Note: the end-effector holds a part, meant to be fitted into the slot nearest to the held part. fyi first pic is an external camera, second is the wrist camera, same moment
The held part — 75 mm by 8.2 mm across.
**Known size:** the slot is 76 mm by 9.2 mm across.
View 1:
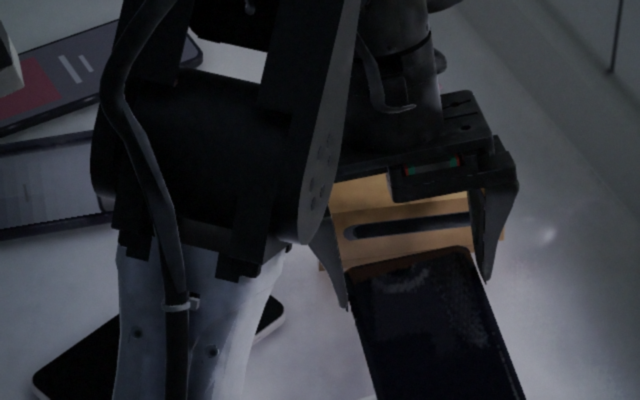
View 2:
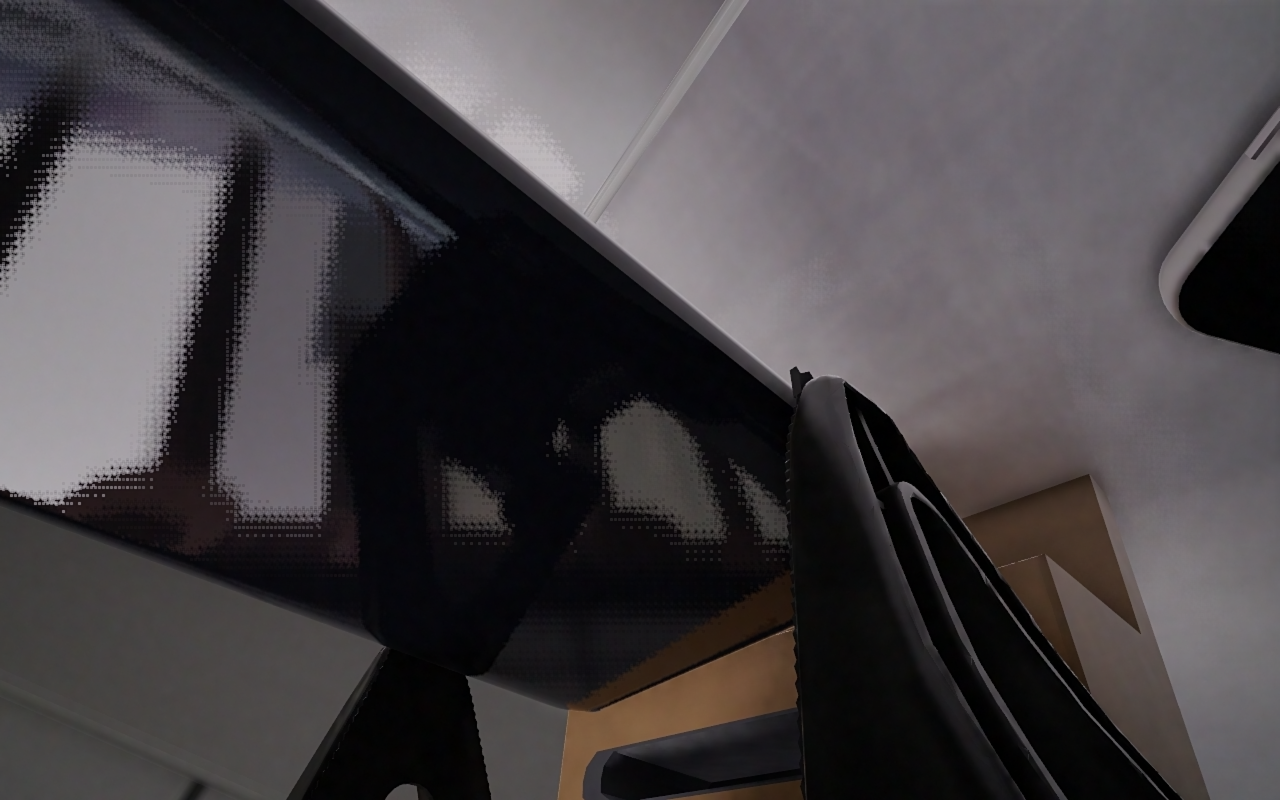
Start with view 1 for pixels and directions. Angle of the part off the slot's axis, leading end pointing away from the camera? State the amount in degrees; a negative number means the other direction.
-1

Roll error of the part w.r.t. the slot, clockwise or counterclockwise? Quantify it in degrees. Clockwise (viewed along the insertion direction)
6 degrees counterclockwise

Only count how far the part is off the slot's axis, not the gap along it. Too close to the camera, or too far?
Too far.

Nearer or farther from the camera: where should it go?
nearer
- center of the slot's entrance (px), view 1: (417, 224)
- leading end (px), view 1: (403, 259)
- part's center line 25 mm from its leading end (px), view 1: (412, 283)
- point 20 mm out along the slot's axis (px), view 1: (424, 243)
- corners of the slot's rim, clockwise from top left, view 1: (352, 225), (481, 210), (481, 223), (352, 239)
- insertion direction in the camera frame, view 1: [-0.16, -0.52, 0.84]
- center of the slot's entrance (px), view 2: (752, 750)
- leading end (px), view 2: (738, 635)
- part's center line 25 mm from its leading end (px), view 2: (619, 574)
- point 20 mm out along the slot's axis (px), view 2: (666, 719)
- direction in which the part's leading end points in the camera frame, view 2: [0.72, 0.49, 0.50]
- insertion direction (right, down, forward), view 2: [0.72, 0.48, 0.50]
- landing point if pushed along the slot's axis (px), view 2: (804, 667)
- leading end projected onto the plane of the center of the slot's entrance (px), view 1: (398, 243)

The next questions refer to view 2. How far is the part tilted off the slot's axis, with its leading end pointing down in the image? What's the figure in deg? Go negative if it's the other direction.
1

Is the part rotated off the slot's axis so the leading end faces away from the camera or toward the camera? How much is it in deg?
0 degrees
